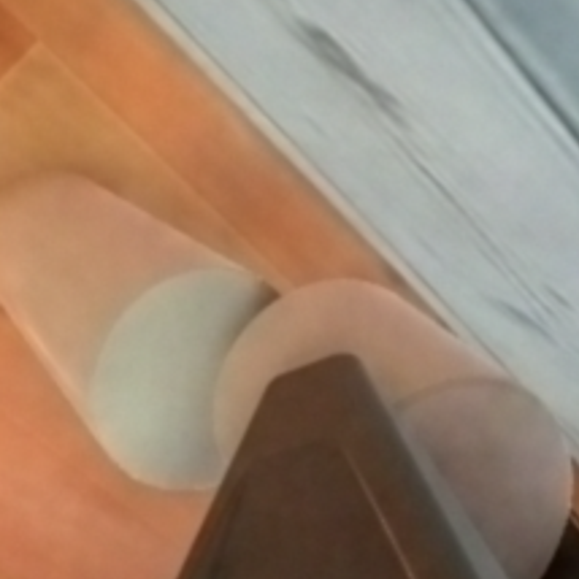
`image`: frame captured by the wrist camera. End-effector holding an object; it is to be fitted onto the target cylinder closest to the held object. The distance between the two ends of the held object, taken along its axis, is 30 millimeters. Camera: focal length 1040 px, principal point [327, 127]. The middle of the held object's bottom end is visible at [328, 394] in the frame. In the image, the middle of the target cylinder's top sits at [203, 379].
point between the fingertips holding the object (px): [416, 432]
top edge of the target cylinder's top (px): [202, 266]
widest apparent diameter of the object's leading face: 244 px
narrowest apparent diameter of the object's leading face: 201 px
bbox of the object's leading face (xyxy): [213, 278, 433, 506]
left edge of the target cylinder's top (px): [88, 399]
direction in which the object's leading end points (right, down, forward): [-0.39, -0.18, 0.90]
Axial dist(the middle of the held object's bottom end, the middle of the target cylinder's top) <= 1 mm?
no
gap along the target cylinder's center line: 15.1 mm
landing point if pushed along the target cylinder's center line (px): [276, 357]
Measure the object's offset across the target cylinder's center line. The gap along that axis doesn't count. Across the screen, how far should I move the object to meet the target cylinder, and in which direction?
10.2 mm to the left
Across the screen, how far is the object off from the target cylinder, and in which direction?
10.2 mm to the right
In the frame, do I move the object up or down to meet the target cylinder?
down
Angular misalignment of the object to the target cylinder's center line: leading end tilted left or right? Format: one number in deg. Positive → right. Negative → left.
3.7
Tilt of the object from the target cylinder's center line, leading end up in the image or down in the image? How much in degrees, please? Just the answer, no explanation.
4.6° up
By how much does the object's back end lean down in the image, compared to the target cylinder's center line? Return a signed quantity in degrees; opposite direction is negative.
4.6
